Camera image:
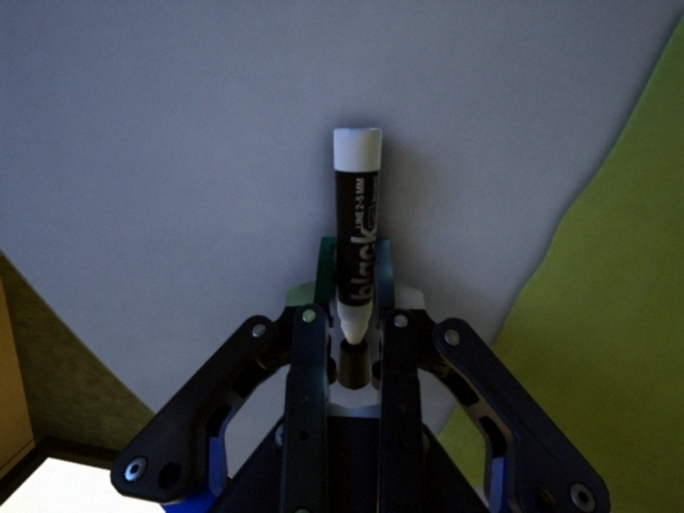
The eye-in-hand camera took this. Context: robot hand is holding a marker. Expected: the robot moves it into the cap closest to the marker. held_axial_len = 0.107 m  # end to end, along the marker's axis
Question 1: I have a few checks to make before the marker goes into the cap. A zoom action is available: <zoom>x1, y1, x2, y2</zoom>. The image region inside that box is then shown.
<zoom>320, 250, 440, 370</zoom>
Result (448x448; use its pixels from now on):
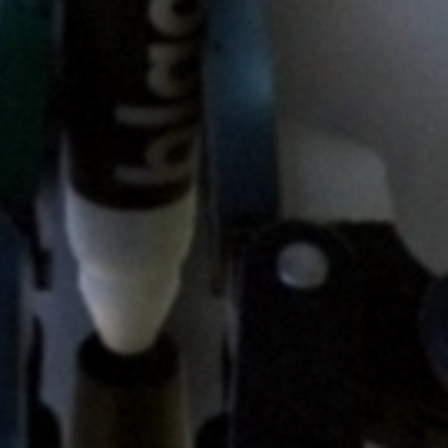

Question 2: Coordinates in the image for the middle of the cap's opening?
(128, 356)

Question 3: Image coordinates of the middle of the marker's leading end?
(128, 334)

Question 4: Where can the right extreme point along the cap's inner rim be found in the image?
(177, 357)

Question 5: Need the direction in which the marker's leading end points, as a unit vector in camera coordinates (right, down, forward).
[0.01, 0.90, 0.43]

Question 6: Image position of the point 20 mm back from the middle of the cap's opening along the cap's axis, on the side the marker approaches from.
(129, 240)

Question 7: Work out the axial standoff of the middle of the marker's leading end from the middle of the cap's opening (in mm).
2.7

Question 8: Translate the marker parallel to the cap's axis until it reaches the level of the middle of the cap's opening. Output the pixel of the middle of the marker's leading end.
(127, 349)

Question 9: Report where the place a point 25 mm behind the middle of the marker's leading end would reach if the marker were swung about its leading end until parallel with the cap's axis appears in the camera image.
(129, 186)

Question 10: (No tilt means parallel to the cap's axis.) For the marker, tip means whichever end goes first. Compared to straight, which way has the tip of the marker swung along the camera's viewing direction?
Away from the camera

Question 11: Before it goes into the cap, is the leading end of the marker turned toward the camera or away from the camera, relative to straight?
away

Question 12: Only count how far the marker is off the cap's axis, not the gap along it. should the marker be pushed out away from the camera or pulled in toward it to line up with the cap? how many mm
pulled in toward the camera, 1.6 mm

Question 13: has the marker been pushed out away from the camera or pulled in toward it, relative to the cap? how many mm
pushed out away from the camera, 1.6 mm
